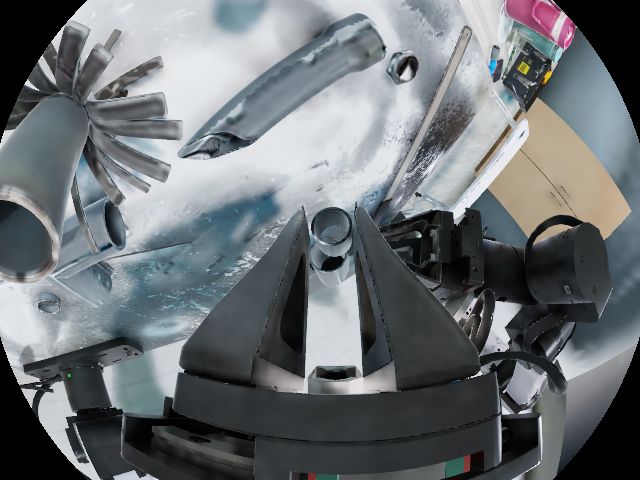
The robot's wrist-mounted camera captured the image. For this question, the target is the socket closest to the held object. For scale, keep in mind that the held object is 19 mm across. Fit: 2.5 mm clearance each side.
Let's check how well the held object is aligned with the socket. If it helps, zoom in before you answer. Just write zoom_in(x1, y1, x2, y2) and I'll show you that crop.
zoom_in(280, 190, 400, 310)
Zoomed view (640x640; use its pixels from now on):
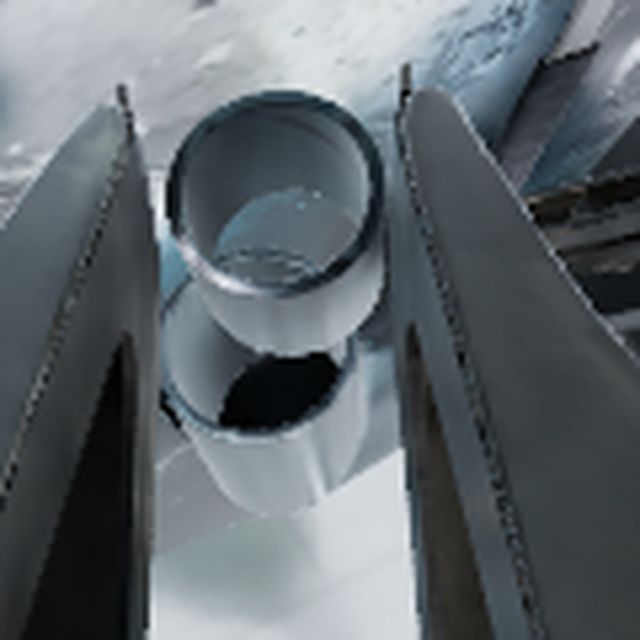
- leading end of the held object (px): (292, 266)
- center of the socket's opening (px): (255, 343)
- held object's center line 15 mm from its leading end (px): (281, 221)
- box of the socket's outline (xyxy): [165, 260, 345, 430]
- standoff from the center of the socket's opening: 37.6 mm
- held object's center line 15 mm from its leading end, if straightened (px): (280, 203)
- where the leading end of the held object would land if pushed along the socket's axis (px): (313, 377)

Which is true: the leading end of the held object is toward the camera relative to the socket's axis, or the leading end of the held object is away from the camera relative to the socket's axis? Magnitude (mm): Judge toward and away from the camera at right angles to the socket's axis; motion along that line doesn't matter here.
6.7 mm toward

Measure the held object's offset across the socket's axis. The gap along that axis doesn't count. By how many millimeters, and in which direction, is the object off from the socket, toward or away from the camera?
6.7 mm toward the camera

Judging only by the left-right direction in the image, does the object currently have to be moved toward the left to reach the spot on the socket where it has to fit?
Yes

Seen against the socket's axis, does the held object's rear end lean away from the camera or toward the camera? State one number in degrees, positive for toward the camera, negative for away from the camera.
6.9
